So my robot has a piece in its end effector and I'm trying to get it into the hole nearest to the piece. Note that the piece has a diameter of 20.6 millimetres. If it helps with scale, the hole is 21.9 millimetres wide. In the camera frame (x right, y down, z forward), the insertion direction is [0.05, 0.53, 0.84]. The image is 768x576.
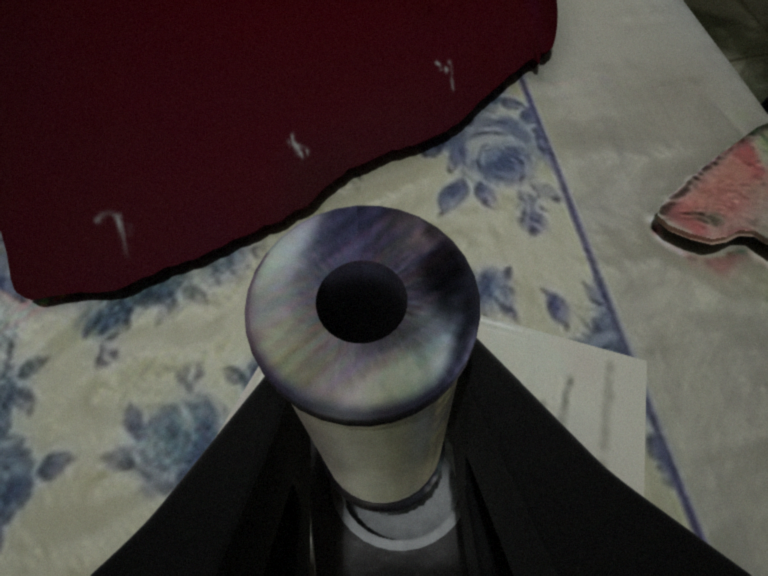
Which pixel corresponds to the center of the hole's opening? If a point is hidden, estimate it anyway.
(399, 475)

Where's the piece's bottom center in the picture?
(383, 449)

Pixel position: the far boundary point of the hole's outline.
(391, 417)

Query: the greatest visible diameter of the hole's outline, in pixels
124

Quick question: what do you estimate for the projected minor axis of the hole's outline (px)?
122

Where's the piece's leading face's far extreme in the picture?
(375, 391)

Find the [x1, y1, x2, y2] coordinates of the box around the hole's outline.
[339, 416, 461, 540]

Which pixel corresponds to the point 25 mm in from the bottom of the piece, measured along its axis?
(377, 409)

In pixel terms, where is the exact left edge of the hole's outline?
(338, 484)

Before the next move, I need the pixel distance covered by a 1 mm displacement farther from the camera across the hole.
5.6

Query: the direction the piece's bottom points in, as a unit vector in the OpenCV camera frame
[0.03, 0.45, 0.89]

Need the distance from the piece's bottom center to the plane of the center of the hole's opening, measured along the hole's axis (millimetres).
8

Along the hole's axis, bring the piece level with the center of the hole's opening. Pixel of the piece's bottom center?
(385, 463)

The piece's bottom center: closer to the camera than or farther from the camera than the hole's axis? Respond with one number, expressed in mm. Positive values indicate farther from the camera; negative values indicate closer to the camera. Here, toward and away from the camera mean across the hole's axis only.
3

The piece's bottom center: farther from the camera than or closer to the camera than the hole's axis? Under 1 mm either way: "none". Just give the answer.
Farther

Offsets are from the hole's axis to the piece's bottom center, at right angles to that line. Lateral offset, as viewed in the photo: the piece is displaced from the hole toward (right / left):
Left

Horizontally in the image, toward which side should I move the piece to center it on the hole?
The right.

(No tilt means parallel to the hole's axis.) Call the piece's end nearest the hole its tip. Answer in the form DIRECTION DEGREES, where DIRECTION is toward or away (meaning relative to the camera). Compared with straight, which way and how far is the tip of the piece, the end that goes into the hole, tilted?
away 6

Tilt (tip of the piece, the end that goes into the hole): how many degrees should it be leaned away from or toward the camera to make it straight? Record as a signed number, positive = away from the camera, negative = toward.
-6°
